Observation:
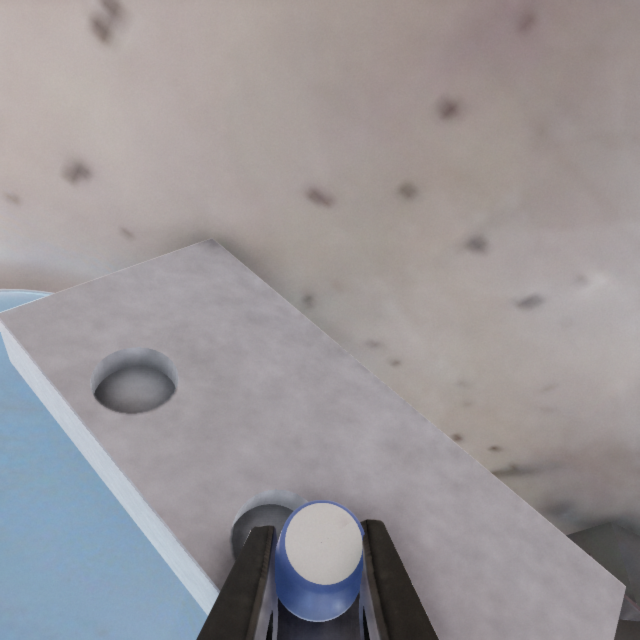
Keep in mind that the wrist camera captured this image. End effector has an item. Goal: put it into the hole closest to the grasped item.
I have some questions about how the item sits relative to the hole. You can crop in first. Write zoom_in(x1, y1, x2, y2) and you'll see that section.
zoom_in(190, 330, 500, 640)
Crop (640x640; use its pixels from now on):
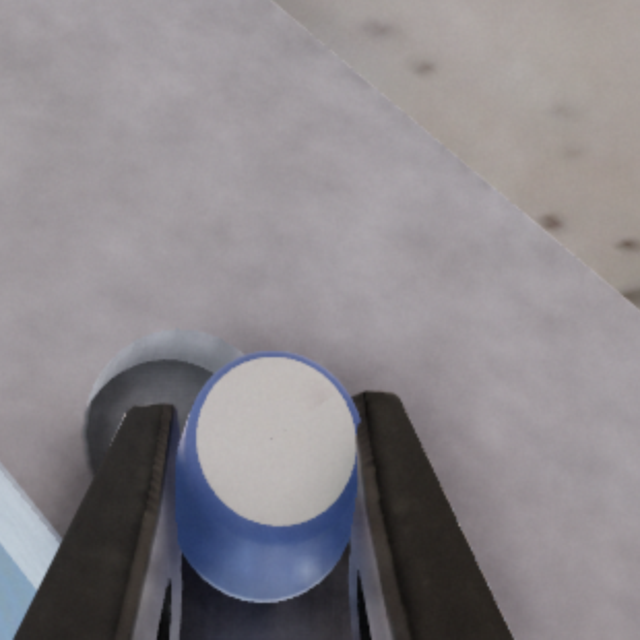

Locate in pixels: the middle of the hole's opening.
(184, 427)

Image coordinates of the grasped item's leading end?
(262, 492)

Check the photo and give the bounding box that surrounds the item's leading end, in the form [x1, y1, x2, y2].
[167, 396, 355, 603]

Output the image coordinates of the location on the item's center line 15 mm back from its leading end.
(276, 438)

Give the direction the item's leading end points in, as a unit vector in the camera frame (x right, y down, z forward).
[-0.09, 0.72, 0.69]

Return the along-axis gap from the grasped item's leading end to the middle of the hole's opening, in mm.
9.2 mm

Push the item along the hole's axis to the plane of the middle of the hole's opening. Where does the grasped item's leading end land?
(240, 518)

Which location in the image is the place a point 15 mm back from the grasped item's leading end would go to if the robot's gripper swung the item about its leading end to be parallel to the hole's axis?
(303, 442)

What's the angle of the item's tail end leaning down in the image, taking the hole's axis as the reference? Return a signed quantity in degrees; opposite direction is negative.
-0.9

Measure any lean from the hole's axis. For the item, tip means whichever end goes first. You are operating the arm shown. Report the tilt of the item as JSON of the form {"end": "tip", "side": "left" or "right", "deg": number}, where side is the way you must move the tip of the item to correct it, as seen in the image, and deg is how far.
{"end": "tip", "side": "left", "deg": 10.0}

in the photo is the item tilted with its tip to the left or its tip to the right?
right

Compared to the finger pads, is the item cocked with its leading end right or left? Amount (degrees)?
Left, 5.7°

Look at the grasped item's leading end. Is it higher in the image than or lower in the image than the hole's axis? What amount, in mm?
Lower, 9.0 mm

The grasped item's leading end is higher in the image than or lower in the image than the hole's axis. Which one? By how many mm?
Lower, 9.0 mm

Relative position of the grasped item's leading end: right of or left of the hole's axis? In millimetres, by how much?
Right, 7.0 mm

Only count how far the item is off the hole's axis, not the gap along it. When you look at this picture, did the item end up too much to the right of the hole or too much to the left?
right
